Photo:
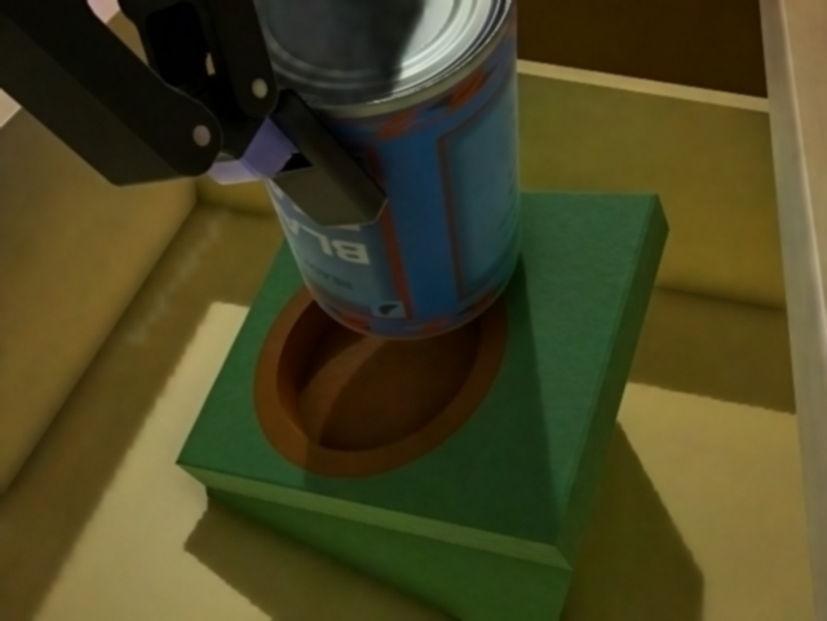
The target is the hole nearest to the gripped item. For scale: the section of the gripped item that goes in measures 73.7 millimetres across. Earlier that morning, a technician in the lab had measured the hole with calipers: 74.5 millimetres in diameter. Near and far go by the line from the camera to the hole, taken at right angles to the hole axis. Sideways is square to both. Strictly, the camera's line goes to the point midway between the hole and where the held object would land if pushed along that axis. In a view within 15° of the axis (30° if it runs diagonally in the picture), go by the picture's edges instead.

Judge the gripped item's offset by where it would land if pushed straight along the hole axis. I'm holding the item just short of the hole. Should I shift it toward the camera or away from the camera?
I should shift it toward the camera.

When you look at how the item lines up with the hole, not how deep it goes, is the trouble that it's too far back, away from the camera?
Yes

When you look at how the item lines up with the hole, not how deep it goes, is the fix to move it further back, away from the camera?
No

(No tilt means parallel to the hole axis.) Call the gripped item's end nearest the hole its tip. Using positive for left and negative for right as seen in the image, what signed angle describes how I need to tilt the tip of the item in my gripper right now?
-11°

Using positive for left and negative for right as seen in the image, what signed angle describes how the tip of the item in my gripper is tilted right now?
11°

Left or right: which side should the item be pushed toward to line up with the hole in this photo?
left

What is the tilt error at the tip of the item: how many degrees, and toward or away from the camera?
15° away from the camera
